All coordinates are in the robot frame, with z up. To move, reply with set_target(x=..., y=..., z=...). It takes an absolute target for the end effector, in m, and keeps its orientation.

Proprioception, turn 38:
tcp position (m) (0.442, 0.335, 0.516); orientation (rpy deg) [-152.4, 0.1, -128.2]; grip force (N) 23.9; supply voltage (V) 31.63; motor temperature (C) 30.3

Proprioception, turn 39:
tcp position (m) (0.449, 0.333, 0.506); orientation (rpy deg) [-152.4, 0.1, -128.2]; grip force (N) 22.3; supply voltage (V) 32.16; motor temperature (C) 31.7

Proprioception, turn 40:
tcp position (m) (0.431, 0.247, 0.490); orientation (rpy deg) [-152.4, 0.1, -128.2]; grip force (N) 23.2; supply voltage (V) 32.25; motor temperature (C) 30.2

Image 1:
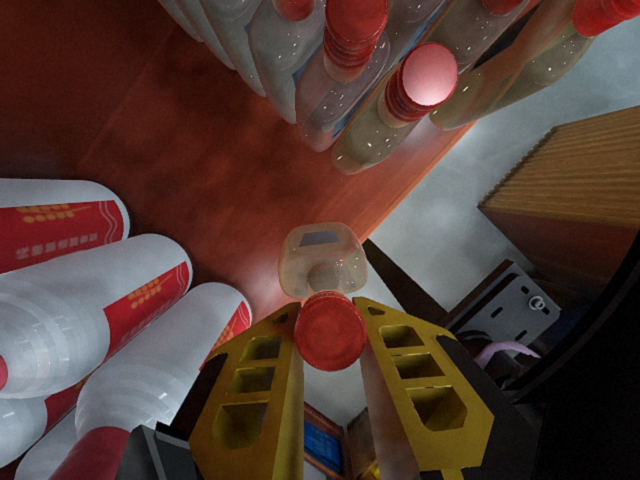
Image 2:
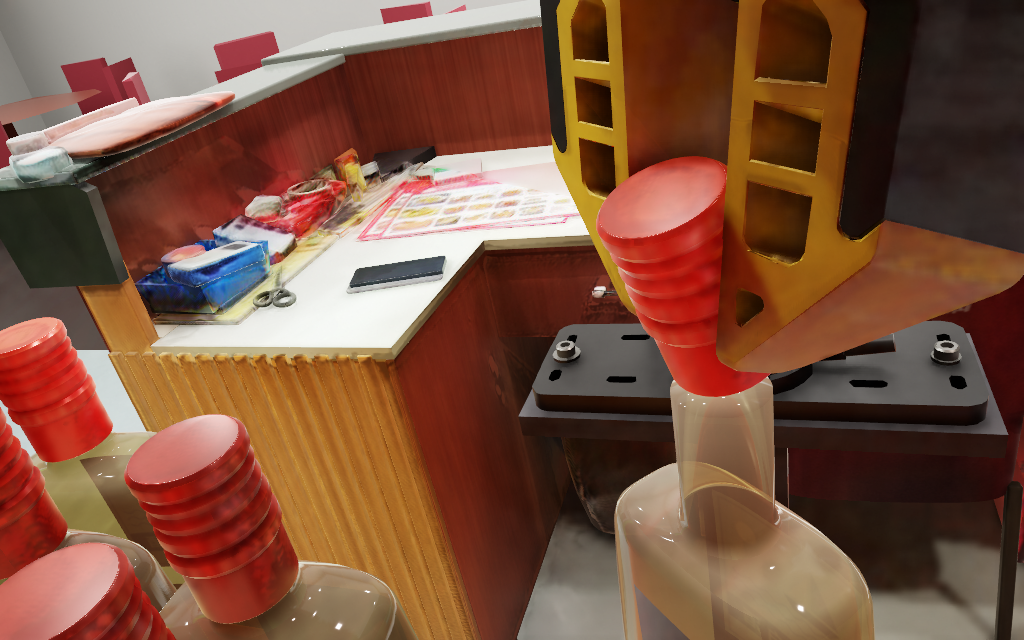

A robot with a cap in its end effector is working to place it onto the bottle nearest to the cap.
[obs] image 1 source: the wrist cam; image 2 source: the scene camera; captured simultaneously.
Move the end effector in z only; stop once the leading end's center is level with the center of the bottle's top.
set_target(x=0.431, y=0.247, z=0.484)

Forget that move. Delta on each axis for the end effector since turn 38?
(-0.011, -0.088, -0.026)
